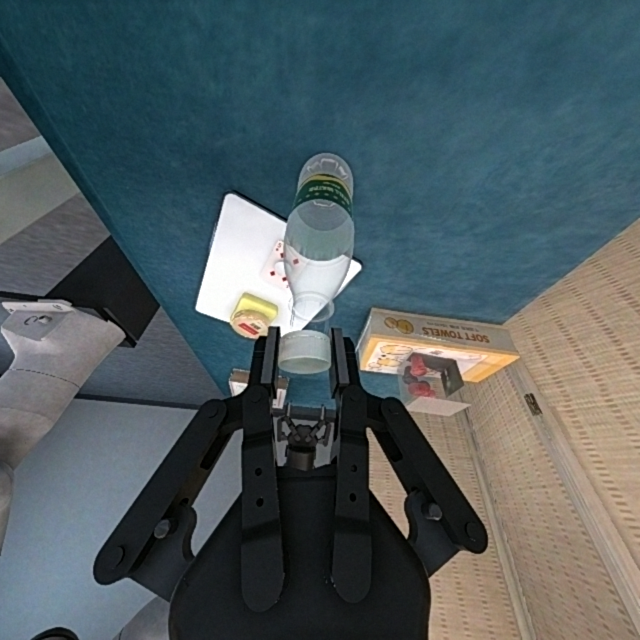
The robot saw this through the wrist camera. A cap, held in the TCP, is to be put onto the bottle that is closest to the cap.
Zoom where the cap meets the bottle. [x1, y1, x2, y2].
[250, 280, 350, 380]
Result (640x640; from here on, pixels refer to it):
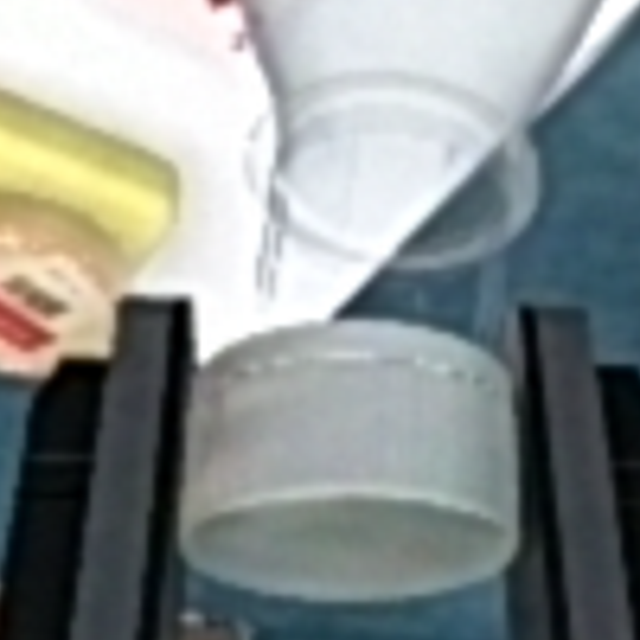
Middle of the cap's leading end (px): (352, 388)
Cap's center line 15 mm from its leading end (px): (350, 538)
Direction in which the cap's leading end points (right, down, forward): [-0.02, -0.87, 0.48]
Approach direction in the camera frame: [0.06, -0.79, 0.60]
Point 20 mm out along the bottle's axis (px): (355, 495)
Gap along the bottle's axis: 7.4 mm
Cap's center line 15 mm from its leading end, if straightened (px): (335, 529)
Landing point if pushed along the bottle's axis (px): (360, 325)
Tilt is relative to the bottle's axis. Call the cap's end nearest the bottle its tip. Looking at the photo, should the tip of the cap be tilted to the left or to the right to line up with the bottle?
To the right.
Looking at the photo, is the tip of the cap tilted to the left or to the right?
To the left.
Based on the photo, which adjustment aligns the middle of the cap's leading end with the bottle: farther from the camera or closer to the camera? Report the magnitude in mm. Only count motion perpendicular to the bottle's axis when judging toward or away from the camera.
Closer, 2.3 mm
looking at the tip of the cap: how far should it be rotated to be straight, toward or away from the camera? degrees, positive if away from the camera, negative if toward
+8°
